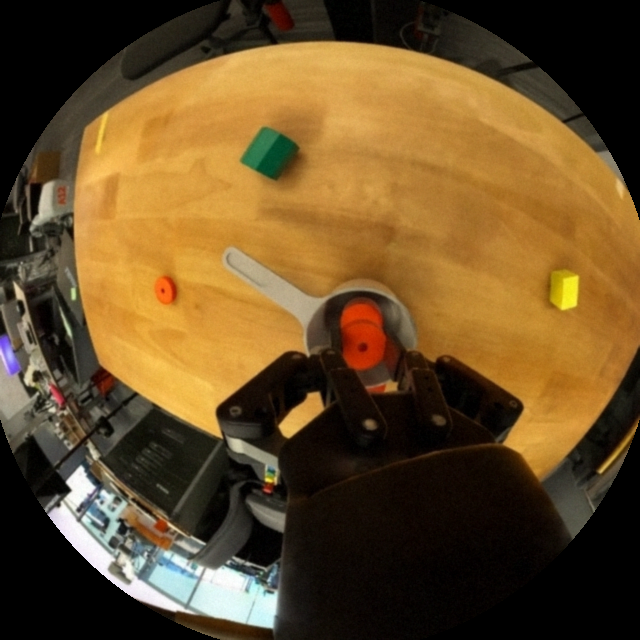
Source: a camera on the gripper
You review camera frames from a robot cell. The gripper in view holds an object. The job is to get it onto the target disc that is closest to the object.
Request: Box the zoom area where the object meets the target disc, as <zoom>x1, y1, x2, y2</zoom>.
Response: <zoom>300, 260, 410, 370</zoom>
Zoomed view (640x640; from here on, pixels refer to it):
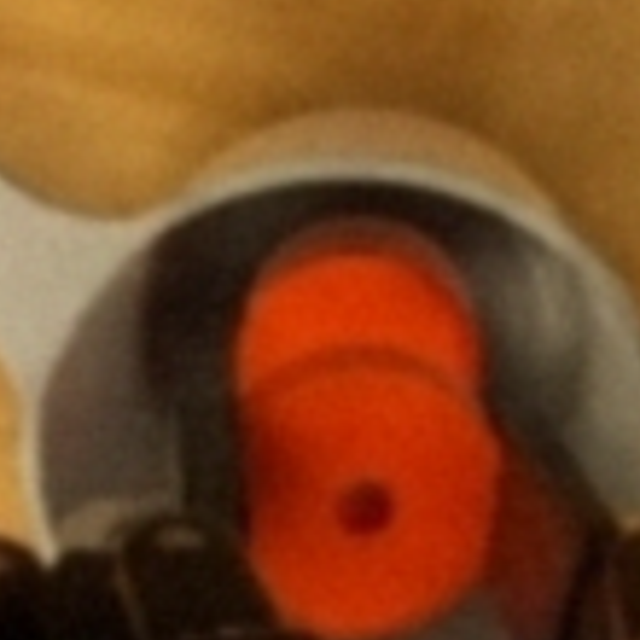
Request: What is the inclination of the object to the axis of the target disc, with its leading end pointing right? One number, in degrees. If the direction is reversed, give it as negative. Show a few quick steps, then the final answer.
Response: Leading end at (351, 476)
10 mm back along its center line: (362, 512)
If it were straight, that would be at (348, 514)
The difference has a component of 14.4 px right
At about 8.16 px/mm, that's 14.4 / 8.16 = 1.8 mm
Its back end leans asin(1.8 / 10) = 10° that way, so its leading end points left
Answer: -10
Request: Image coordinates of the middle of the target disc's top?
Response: (358, 370)
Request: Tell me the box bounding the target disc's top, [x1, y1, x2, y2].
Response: [235, 251, 481, 480]
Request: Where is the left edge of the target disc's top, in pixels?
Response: (234, 360)
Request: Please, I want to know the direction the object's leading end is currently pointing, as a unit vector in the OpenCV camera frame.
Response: [0.02, -0.36, 0.93]
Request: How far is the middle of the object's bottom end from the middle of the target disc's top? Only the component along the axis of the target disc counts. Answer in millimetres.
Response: 34.1 mm
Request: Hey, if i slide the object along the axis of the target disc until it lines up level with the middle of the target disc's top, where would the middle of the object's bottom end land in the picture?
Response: (361, 371)
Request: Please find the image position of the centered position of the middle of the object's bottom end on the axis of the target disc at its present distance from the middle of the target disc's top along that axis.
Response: (348, 475)
